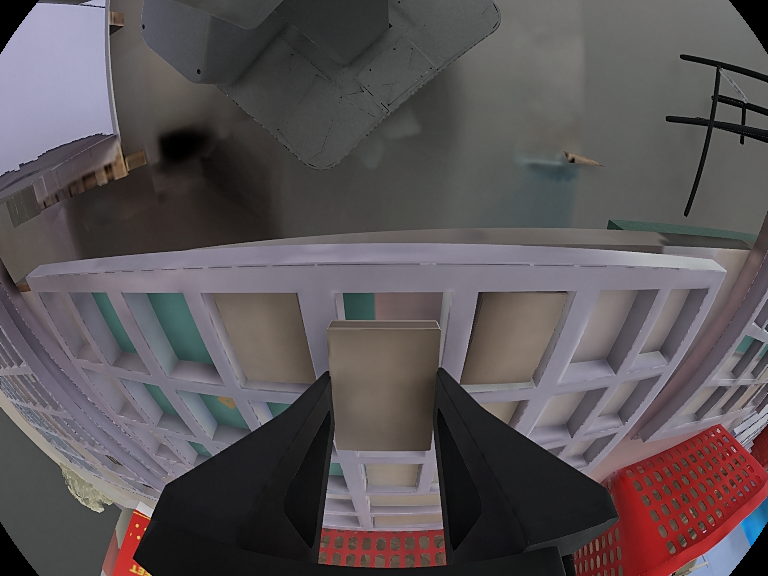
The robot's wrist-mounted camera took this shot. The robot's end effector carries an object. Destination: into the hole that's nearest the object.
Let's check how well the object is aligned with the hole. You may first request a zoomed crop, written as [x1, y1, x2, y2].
[290, 240, 530, 480]
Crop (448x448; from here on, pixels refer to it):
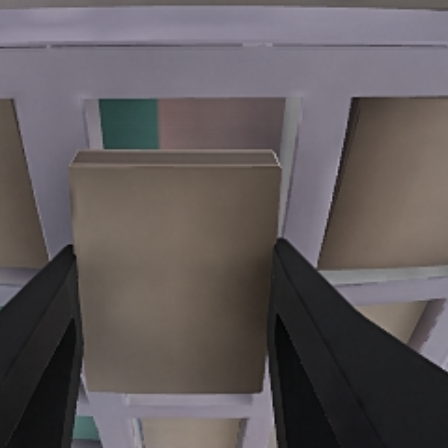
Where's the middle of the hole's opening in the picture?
[192, 209]
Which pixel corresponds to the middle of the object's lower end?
[175, 269]
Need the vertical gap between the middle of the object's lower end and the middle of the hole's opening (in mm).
10.7
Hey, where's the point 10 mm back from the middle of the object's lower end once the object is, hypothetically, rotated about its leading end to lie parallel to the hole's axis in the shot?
[174, 308]
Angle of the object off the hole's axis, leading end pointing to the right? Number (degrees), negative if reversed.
0
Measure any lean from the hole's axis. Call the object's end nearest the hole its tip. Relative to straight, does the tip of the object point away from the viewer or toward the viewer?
away
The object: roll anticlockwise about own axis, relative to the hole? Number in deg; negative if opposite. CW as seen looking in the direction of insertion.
-1
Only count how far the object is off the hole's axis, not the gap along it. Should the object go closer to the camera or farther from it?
Closer
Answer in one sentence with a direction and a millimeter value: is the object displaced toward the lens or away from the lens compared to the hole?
It is displaced 7.0 mm away from the lens.
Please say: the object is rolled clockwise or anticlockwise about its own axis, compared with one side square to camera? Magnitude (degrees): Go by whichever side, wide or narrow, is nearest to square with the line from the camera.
1 deg anticlockwise
